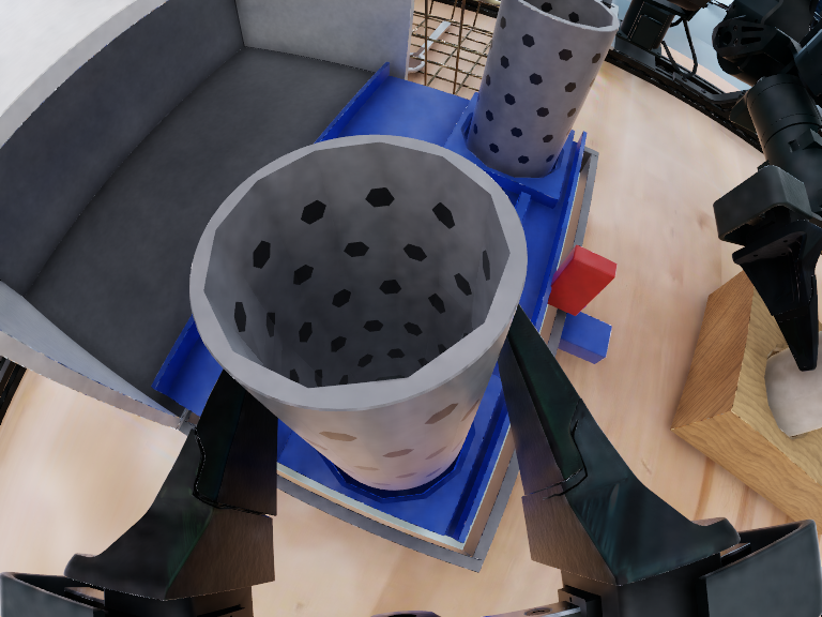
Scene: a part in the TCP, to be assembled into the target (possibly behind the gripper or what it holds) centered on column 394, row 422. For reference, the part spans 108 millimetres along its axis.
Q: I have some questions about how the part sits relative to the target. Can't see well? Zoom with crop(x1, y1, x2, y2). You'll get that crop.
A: crop(150, 80, 580, 510)
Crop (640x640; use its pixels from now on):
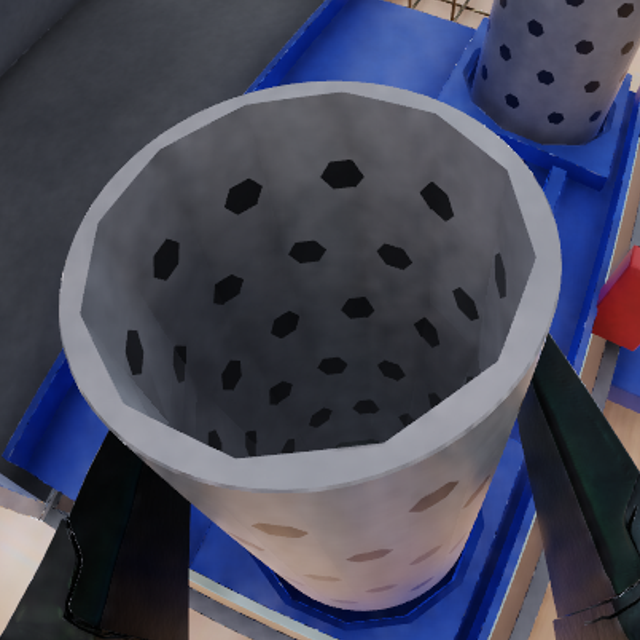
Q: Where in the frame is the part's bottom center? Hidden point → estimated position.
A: (363, 502)
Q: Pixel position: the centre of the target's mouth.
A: (363, 509)
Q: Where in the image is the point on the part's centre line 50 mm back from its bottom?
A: (345, 432)
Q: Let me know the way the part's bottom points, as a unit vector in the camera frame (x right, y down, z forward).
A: [0.03, 0.51, 0.86]
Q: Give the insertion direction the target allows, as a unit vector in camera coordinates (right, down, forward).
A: [-0.08, 0.41, 0.91]
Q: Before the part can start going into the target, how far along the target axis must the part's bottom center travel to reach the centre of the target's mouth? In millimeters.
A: Unclear from nearly end-on: probably 0 to 19 mm. A look from the side would help.
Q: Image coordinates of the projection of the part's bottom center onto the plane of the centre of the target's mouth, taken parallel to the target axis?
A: (362, 506)
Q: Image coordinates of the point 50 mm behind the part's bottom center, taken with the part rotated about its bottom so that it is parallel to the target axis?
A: (373, 461)
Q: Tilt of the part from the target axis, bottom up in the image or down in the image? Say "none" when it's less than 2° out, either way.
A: down
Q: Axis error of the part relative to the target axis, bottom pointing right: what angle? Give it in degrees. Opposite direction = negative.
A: 6
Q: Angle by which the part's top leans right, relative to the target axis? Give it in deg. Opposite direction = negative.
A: -6
